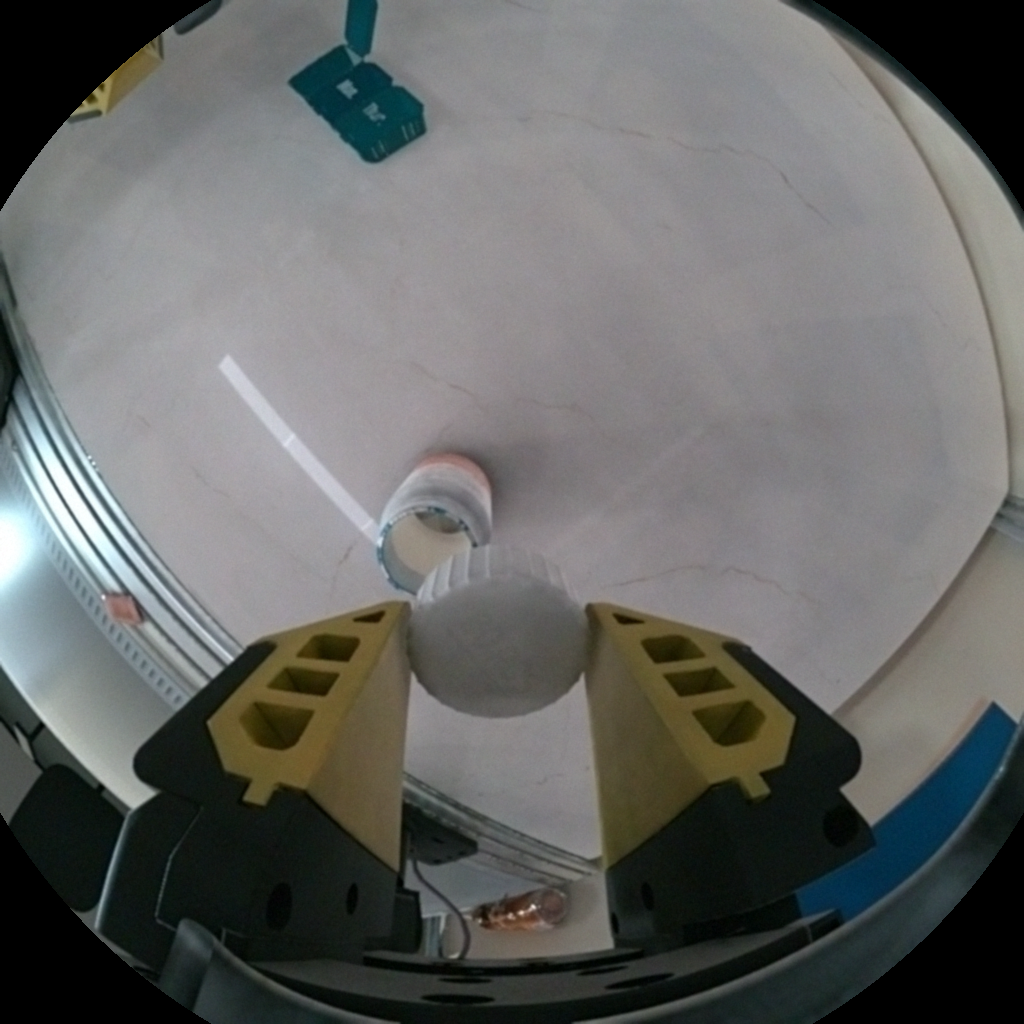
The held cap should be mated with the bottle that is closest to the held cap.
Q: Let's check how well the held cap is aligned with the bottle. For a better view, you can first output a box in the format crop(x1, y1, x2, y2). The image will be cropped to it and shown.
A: crop(280, 290, 690, 700)
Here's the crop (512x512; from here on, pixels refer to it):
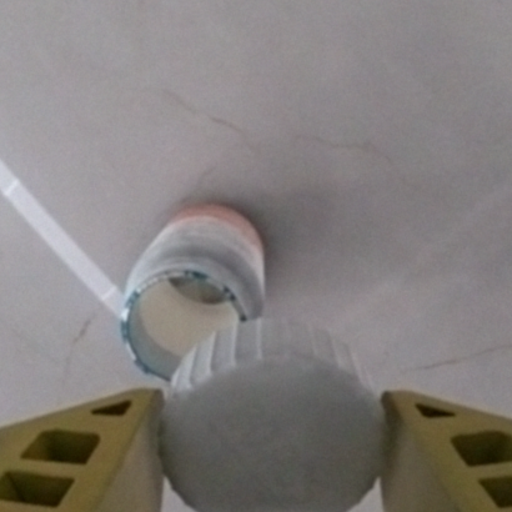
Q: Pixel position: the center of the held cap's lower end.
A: [271, 412]
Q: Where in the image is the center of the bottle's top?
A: [184, 333]
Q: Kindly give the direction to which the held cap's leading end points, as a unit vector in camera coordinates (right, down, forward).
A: [-0.06, -0.31, 0.95]
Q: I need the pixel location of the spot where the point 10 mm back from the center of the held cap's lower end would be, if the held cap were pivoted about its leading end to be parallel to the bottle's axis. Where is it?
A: [272, 442]
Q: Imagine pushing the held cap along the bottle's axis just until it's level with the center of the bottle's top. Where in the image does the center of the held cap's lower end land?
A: [269, 332]
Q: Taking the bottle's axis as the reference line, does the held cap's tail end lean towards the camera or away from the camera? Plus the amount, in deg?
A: 0 deg
